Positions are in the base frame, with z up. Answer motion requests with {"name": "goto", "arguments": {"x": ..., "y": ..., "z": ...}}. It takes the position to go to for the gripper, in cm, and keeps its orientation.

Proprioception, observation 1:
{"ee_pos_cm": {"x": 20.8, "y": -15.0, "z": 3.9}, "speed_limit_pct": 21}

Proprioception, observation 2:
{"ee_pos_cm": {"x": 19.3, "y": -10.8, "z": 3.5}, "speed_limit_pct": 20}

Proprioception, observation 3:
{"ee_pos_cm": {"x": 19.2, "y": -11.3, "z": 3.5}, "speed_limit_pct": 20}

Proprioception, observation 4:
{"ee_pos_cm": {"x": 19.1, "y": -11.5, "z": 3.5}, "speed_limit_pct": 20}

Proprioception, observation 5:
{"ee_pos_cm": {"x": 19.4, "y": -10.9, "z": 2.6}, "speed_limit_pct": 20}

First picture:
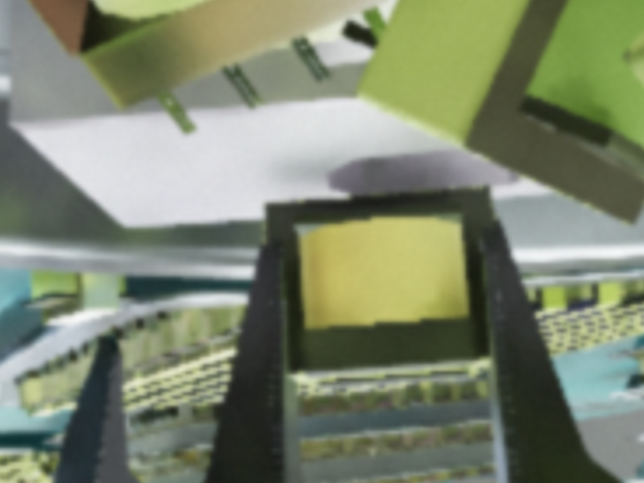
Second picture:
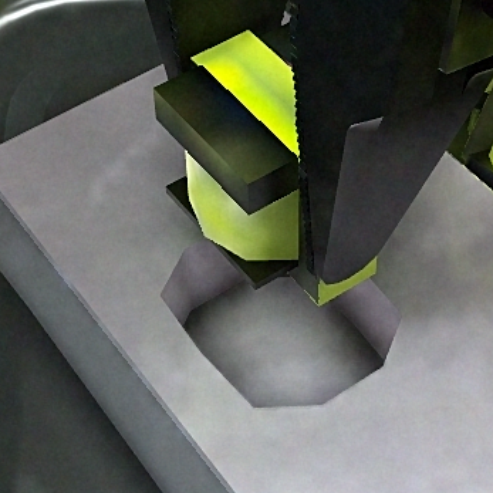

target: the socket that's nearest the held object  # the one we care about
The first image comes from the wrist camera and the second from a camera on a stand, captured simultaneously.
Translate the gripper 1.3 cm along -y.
{"name": "goto", "arguments": {"x": 19.4, "y": -12.2, "z": 2.6}}
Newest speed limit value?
20%
